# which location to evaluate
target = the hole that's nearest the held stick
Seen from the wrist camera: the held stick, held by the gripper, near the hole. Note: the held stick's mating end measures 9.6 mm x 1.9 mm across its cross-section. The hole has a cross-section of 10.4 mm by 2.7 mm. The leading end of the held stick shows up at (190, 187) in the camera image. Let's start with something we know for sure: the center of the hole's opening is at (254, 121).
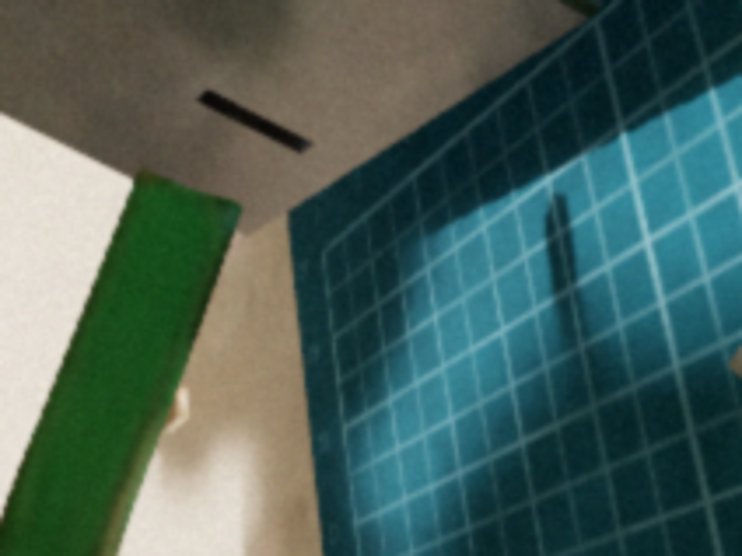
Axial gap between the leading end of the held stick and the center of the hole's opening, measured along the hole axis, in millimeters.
6.8 mm
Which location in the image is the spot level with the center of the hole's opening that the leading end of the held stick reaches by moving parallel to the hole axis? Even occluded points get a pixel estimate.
(215, 120)
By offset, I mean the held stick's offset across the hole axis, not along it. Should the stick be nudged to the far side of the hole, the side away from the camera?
No
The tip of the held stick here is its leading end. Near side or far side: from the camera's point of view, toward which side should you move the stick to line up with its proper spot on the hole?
Near side
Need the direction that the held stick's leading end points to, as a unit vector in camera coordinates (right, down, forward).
[0.35, -0.85, 0.40]
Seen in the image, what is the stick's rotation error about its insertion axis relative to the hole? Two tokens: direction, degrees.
anticlockwise 11.3
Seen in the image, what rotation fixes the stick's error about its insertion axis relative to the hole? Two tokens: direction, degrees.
clockwise 11.3
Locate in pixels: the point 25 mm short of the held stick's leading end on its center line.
(88, 461)
